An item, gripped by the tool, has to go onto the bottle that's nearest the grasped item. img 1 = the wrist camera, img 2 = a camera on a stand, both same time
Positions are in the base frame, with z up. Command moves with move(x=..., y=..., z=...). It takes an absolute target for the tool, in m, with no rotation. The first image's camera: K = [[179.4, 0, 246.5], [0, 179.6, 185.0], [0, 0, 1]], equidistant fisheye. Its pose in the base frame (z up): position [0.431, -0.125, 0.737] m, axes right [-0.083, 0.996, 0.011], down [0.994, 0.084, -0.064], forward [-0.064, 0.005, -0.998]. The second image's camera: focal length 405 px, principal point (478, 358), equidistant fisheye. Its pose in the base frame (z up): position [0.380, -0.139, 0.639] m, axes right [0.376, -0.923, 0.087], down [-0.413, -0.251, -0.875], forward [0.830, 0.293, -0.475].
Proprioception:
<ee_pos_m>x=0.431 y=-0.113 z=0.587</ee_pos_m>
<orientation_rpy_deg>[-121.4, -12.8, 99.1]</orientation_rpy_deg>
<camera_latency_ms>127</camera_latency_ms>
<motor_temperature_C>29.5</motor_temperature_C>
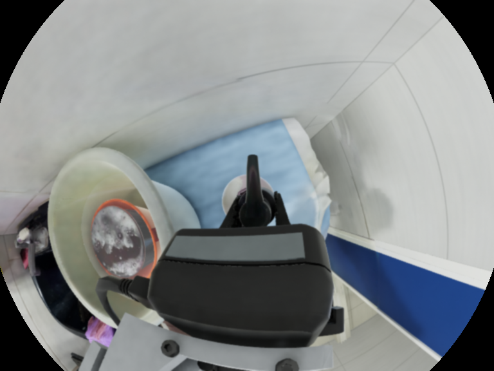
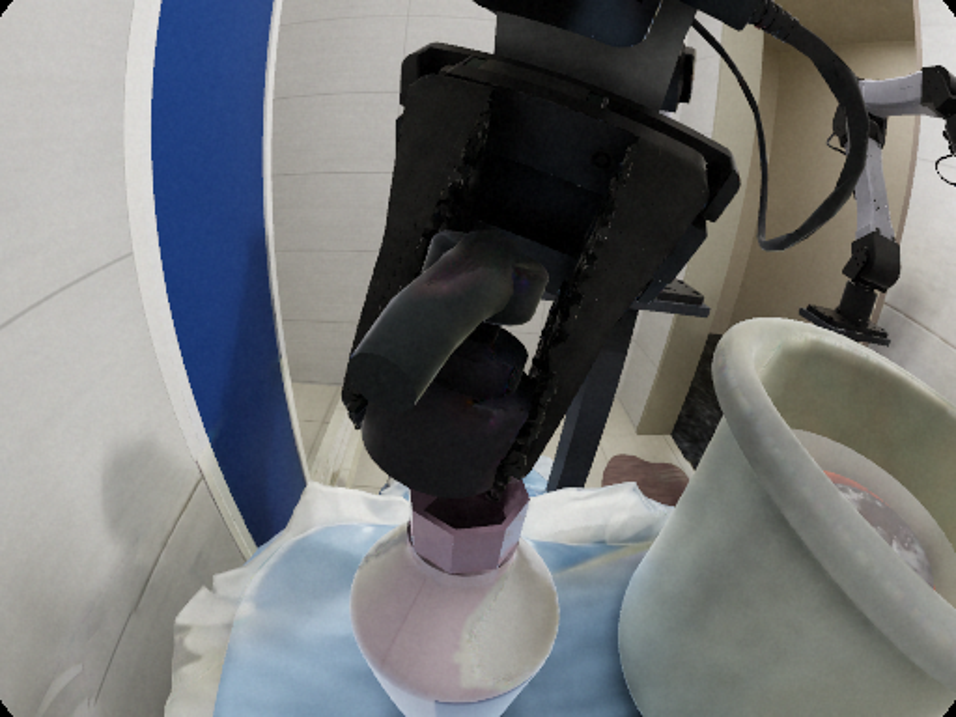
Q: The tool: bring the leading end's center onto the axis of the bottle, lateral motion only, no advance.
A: move(x=0.428, y=-0.122, z=0.587)
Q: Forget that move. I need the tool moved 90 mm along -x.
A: move(x=0.341, y=-0.113, z=0.587)
